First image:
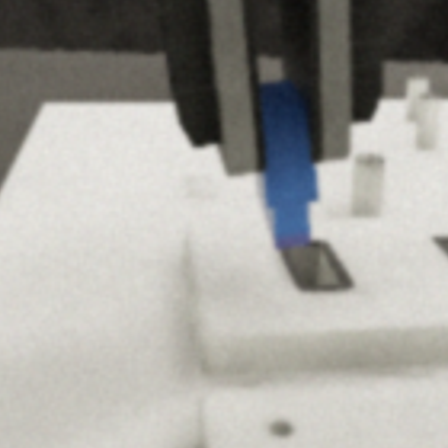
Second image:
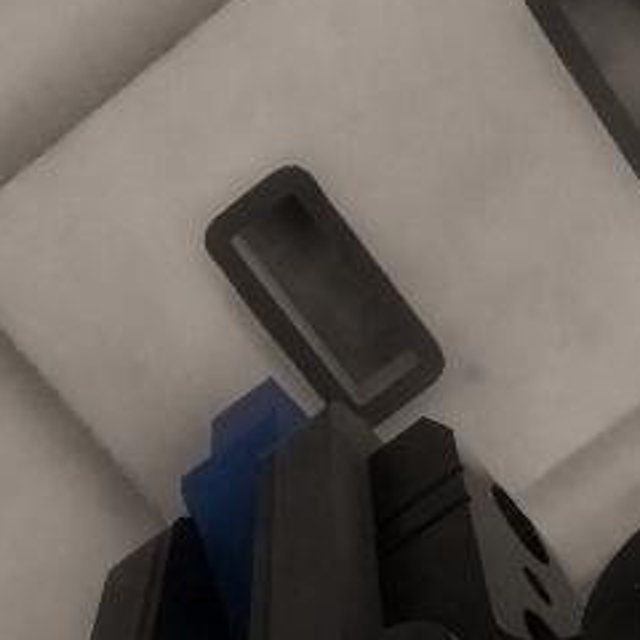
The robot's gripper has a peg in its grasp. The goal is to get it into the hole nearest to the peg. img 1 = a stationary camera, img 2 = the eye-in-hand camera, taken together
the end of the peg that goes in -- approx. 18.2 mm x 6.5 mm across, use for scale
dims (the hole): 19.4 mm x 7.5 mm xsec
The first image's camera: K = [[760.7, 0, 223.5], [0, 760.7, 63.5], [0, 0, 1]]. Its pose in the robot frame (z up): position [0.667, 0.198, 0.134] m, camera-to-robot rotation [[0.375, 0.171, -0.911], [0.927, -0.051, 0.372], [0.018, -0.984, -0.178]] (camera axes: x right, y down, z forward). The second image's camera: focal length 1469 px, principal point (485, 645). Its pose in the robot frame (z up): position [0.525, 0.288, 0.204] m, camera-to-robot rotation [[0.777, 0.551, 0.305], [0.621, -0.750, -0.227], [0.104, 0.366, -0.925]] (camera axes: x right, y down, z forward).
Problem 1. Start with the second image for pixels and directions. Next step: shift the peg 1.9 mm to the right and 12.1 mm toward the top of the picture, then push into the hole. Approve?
Not yet. Tilt the peg's tail end 2° to the left and 15° toward the top of the picture, pivoting on its leading end. Then make that move, and guide it straight in.

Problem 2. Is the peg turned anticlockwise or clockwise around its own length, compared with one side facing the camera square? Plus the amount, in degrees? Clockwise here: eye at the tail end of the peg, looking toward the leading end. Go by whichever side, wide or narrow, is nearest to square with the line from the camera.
35° anticlockwise

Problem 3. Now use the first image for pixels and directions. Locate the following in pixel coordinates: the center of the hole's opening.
(313, 263)

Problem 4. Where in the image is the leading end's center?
(282, 217)

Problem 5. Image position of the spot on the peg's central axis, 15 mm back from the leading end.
(278, 150)

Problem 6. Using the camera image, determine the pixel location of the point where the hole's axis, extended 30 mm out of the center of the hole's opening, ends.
(319, 122)

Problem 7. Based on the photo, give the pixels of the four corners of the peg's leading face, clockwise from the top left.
(256, 194), (288, 189), (310, 244), (275, 249)

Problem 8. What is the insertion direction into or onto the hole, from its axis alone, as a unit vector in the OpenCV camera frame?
[-0.02, 0.98, 0.18]

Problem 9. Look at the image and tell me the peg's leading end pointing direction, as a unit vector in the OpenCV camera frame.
[0.08, 0.91, 0.41]

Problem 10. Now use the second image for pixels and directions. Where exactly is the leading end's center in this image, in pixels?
(310, 470)

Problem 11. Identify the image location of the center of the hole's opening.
(327, 303)

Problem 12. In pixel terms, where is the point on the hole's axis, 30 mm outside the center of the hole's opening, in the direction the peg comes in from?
(328, 365)

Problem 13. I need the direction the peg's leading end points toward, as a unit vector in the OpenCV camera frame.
[-0.14, -0.59, 0.79]

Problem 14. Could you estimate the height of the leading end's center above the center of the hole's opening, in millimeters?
13.7

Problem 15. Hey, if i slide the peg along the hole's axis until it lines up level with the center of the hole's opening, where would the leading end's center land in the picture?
(311, 433)

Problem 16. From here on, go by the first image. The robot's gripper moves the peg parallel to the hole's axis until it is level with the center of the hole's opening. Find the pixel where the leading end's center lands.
(280, 284)
